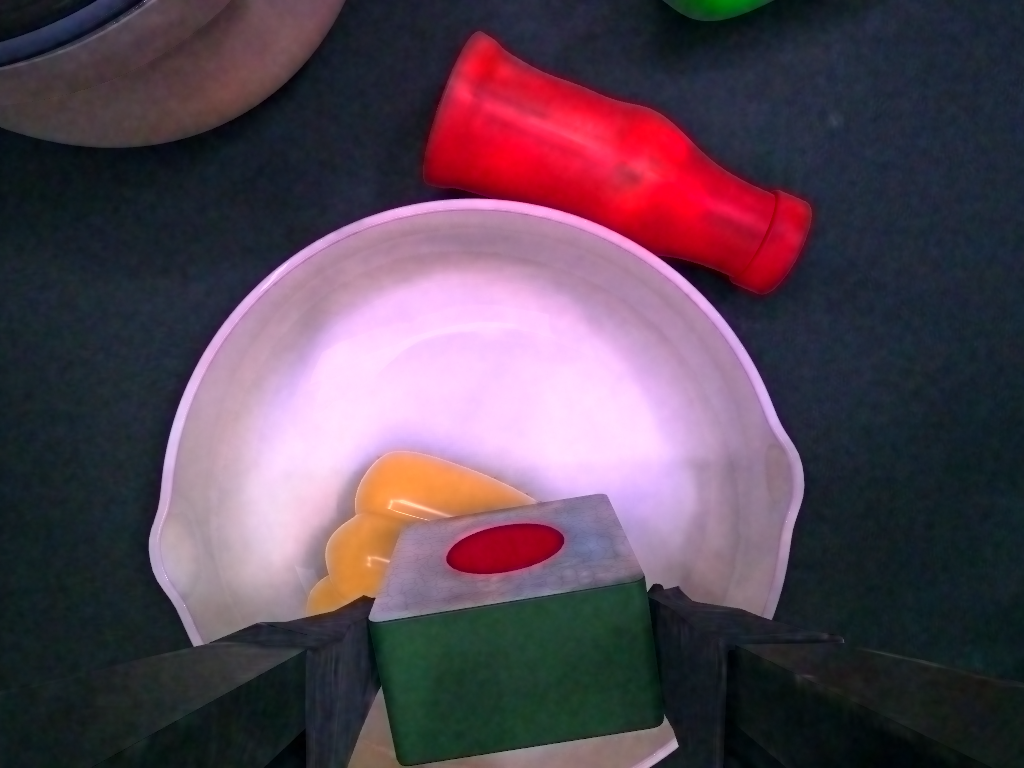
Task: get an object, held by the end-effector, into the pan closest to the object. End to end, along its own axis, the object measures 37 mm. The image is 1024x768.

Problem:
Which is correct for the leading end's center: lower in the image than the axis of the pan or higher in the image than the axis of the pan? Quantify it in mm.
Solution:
lower, 8.1 mm
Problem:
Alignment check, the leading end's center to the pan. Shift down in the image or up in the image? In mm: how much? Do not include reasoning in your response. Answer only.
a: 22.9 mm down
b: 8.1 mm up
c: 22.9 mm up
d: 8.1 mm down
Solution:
b
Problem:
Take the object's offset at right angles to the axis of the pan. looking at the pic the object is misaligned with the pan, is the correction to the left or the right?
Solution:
to the left
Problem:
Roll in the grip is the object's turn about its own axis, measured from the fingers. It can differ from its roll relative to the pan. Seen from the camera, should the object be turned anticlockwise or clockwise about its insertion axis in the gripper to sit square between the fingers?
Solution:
Clockwise
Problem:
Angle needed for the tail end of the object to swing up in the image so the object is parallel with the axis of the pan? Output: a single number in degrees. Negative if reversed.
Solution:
6
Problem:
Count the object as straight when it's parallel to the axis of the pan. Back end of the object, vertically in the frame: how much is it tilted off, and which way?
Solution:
6°, down
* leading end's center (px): (513, 563)
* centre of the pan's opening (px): (476, 513)
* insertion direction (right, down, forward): [0.00, -0.05, 1.00]
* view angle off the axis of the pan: 13 degrees
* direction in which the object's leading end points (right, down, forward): [-0.02, -0.16, 0.99]
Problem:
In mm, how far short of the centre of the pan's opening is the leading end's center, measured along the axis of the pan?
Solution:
Can't tell exactly when looking along the axis: about 1 to 16 mm. A side view would settle it.
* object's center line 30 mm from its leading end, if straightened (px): (513, 627)
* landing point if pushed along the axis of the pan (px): (513, 556)
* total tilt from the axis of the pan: 6 degrees
